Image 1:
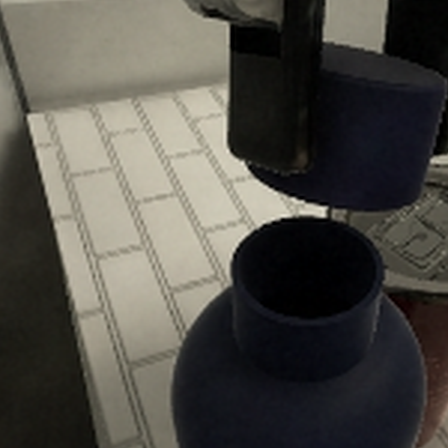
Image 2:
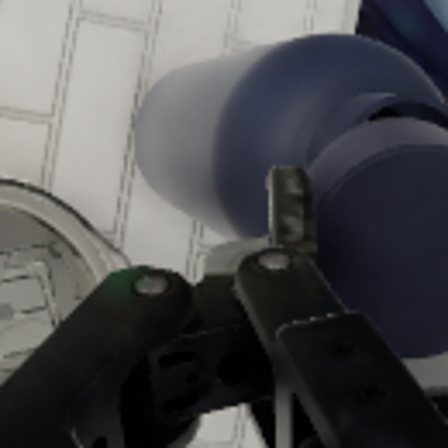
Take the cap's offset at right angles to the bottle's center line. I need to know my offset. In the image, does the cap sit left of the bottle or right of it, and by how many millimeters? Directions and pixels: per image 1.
Right of it, 5 mm

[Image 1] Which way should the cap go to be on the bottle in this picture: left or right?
left

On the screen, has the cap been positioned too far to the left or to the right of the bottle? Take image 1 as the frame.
It has been positioned too far to the right.

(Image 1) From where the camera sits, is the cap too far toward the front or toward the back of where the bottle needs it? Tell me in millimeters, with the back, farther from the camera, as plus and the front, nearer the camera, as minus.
+14 mm

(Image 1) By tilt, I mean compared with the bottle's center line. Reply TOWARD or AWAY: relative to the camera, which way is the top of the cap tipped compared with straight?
AWAY

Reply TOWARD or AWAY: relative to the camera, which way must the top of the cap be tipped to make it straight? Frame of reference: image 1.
TOWARD

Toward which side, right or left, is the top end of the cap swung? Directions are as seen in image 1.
right
